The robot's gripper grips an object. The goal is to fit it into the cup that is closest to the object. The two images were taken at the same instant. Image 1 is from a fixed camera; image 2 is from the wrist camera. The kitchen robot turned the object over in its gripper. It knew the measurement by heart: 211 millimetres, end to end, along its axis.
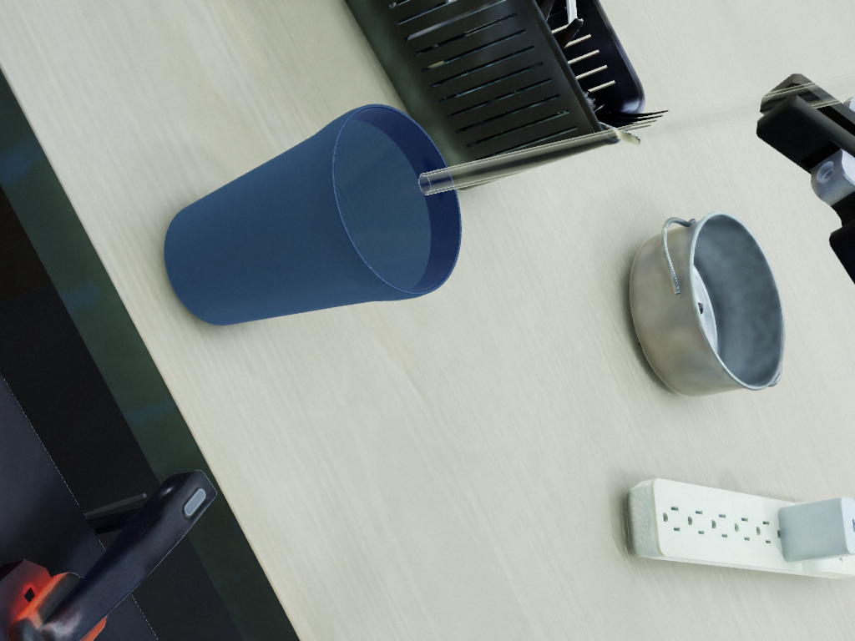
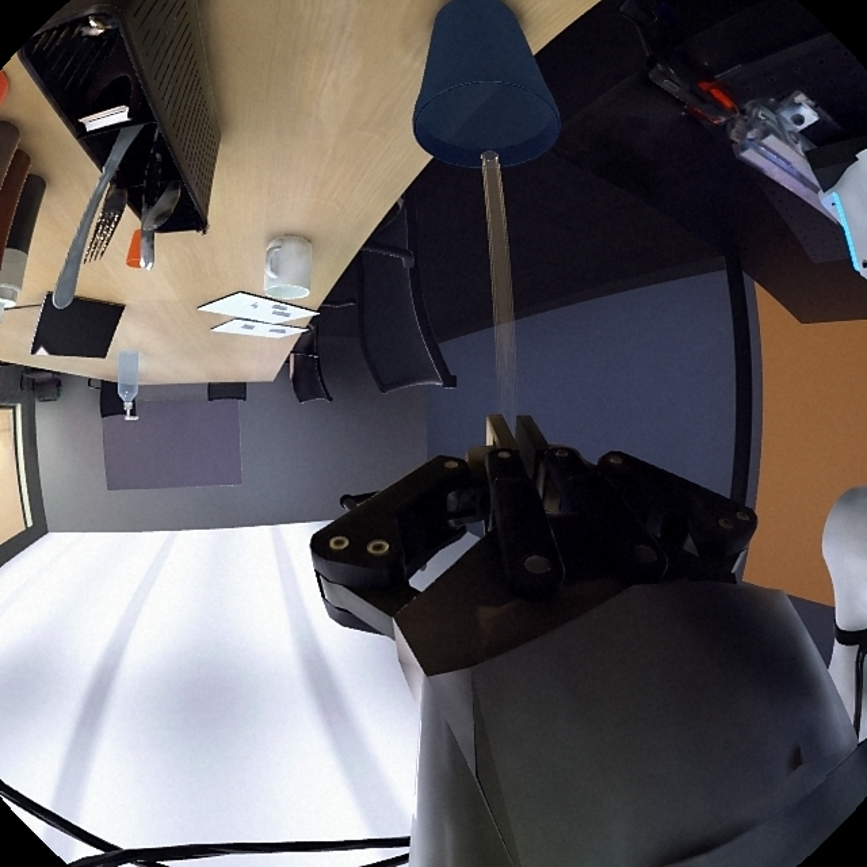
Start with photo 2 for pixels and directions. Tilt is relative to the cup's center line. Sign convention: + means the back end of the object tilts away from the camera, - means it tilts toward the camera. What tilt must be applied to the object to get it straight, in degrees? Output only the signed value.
+6

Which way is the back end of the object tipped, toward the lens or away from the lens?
Toward the lens

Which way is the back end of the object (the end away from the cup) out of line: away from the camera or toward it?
Toward it

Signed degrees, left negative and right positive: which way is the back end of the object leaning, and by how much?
+2°

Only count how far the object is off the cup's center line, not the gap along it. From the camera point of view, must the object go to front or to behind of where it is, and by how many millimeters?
To front, 3.7 mm
